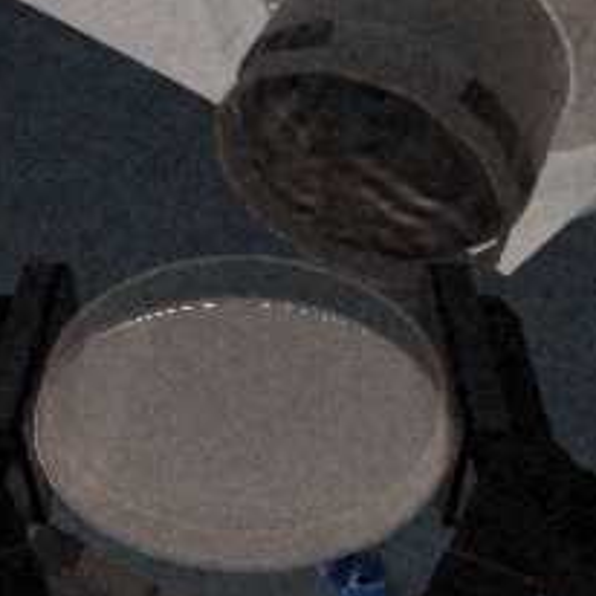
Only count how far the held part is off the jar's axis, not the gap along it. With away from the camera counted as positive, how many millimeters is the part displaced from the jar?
2 mm

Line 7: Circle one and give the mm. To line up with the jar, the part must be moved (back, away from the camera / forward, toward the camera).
Forward, toward the camera, 2 mm

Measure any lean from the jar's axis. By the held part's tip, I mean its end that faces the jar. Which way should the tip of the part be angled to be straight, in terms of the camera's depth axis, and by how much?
Toward the camera, 22°

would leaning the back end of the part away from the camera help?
yes

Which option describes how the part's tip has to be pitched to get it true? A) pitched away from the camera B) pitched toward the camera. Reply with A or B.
B

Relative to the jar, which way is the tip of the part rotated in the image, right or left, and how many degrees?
Left, 19 degrees

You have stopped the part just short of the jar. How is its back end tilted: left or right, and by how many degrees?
Right, 19°

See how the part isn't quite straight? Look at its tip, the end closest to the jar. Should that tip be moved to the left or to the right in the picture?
Right
